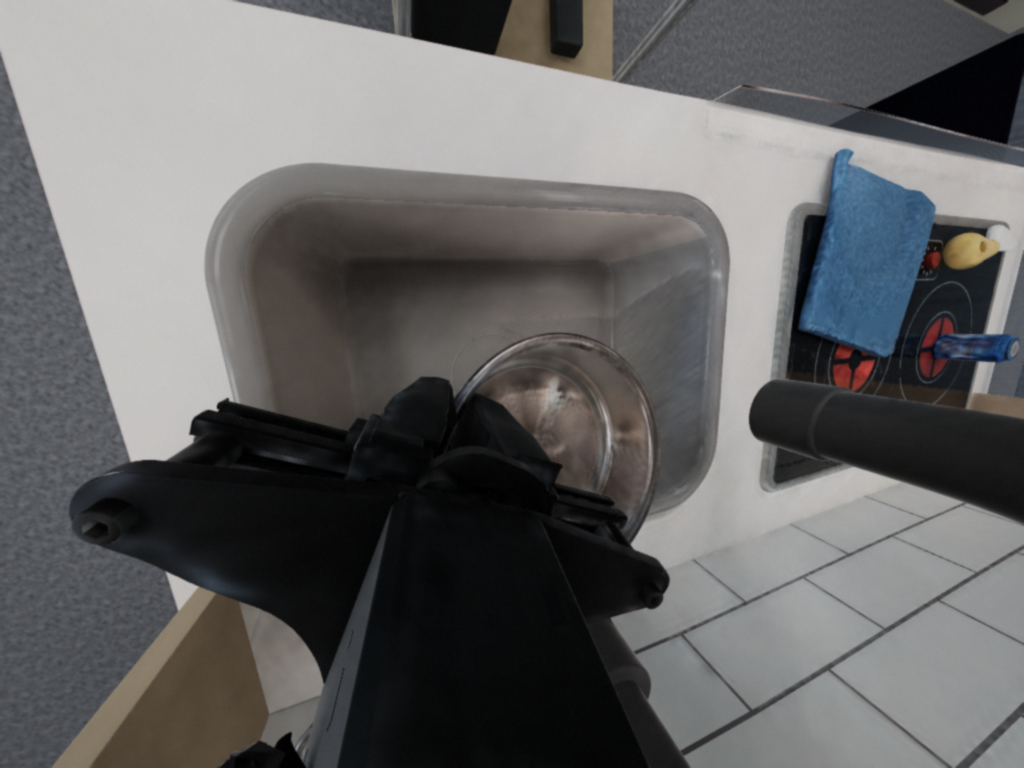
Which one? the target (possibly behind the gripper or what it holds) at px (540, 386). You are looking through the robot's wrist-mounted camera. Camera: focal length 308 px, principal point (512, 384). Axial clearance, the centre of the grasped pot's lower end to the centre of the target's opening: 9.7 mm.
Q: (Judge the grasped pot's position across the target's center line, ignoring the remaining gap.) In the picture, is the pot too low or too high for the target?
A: It's too low in the picture.

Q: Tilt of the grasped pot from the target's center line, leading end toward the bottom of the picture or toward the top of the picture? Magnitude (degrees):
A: Down, 9°

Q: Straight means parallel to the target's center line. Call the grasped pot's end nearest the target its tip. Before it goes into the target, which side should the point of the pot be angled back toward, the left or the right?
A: It should be angled back toward the right.

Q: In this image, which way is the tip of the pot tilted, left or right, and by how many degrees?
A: Left, 5 degrees
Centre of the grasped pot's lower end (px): (530, 447)
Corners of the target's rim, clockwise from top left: (214, 179), (724, 214), (704, 490), (307, 602)
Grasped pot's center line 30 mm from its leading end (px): (566, 463)
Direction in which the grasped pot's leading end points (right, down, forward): [-0.40, -0.01, 0.92]
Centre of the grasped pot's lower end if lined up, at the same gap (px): (548, 389)
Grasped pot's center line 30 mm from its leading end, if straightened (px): (560, 476)
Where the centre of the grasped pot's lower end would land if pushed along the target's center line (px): (523, 440)
